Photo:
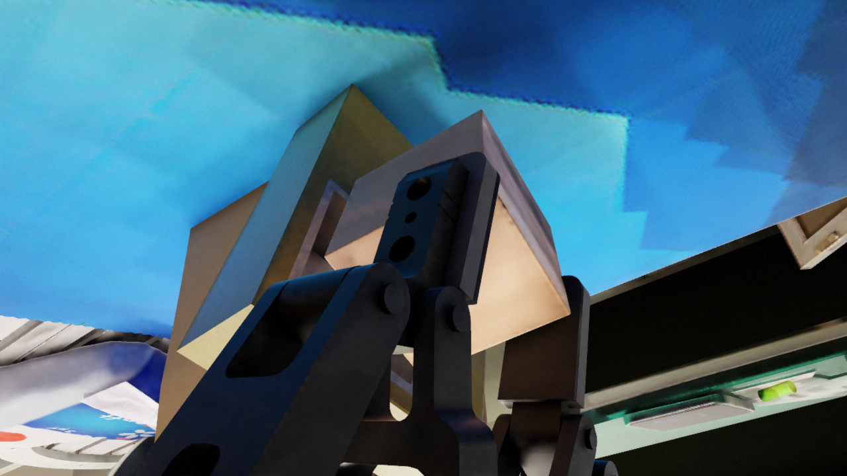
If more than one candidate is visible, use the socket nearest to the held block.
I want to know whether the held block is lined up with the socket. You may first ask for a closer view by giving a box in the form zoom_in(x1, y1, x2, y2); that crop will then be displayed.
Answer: zoom_in(230, 50, 620, 440)
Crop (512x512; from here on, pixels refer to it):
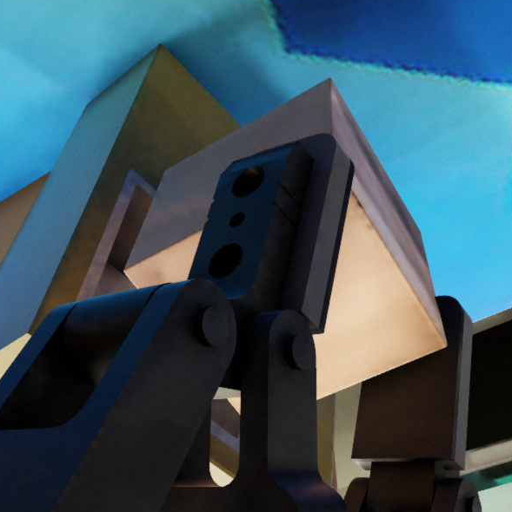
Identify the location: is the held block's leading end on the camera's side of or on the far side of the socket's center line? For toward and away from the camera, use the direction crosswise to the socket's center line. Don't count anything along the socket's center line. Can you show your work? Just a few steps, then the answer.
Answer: Leading end at (204, 291), socket at (185, 306)
Gap along the axis ≈ 12.7 mm
Pushed straight in, it lands at (168, 311)
Its miss has a component of 17.3 px towards the camera
Scale that way ≈ 2.43 px/mm
Offset = 17.3 / 2.43 = 7.1 mm
So: Camera's side
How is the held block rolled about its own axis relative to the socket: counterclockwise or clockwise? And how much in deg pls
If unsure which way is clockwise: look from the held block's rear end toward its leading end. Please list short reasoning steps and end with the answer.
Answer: Across its leading end, its midline runs from (145, 214) to (257, 360)
Matched to the socket, that would run from (143, 222) to (257, 351)
So it's rolled about 7° clockwise
So: 7° clockwise
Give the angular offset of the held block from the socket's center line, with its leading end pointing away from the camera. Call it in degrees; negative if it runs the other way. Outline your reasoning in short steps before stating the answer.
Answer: Leading end at (204, 291)
30 mm back along its center line: (312, 238)
If it were straight, that would be at (300, 237)
The difference has a component of 12.0 px away from the camera
At about 1.99 px/mm, that's 12.0 / 1.99 = 6.0 mm
Its rear end leans asin(6.0 / 30) = 12° that way, so its leading end points towards the camera
So: -12
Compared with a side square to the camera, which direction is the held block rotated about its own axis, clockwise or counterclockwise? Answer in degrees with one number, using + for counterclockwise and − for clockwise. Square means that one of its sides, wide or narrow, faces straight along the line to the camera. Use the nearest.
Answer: 26
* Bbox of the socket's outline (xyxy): [82, 183, 260, 439]
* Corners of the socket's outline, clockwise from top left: (136, 183), (260, 293), (237, 439), (82, 323)
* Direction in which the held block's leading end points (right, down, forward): [-0.84, 0.42, 0.33]
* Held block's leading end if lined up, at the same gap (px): (220, 286)
